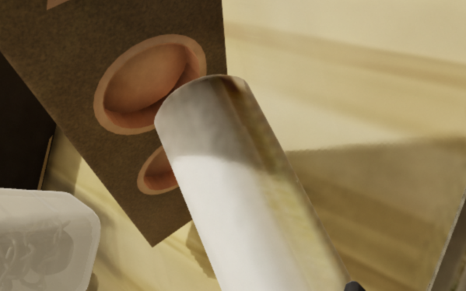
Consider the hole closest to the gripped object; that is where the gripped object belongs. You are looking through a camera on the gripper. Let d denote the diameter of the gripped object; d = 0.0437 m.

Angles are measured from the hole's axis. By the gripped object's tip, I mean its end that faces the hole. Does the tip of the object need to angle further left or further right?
Further left
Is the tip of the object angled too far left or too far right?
Too far right
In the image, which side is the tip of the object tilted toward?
Right
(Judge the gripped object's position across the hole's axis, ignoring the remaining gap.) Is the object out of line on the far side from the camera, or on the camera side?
On the far side from the camera, 4 mm.
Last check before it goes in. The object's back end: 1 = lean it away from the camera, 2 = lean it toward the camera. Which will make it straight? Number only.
2
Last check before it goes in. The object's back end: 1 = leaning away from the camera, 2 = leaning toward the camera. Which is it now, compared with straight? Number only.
1
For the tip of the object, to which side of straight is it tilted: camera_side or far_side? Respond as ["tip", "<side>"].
["tip", "camera_side"]
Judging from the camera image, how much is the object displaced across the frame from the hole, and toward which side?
12 mm toward the right
